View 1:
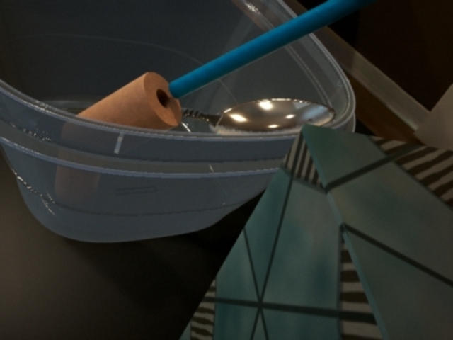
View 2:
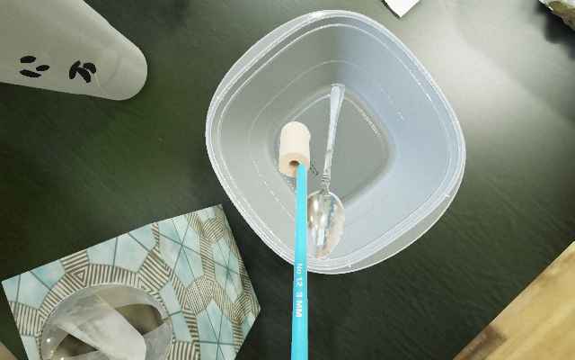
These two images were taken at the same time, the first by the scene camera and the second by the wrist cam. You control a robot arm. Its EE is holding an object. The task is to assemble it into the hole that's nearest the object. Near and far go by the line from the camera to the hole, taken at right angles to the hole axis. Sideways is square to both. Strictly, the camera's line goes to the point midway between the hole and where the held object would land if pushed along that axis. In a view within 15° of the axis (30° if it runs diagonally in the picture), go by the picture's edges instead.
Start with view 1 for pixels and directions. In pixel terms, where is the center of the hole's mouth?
(163,98)
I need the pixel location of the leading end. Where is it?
(172,91)
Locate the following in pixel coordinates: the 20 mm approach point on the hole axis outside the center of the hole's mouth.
(204,75)
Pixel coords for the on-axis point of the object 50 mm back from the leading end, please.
(284,34)
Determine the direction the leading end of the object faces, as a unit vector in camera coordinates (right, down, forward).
[-0.85, 0.33, 0.41]
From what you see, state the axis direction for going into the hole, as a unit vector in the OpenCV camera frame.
[-0.83, 0.37, 0.42]
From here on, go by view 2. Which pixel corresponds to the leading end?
(301,167)
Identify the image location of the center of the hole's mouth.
(294,165)
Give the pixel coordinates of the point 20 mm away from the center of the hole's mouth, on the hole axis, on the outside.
(293,181)
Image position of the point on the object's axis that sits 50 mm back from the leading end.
(301,216)
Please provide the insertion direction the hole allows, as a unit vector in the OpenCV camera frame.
[0.03, -0.62, 0.78]
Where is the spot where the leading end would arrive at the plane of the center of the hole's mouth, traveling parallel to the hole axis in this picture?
(301,165)
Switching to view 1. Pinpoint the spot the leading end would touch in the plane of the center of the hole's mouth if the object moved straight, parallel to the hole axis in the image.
(168,94)
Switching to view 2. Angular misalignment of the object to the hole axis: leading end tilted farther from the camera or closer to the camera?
Closer
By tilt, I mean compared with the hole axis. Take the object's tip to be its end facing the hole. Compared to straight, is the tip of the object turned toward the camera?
Yes
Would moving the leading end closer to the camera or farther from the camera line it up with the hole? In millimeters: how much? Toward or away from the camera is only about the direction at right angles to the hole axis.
Closer, 1 mm
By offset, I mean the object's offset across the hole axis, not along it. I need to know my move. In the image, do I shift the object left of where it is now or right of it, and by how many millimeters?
Left of it, 6 mm
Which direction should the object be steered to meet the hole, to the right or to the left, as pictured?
It should be steered to the left.
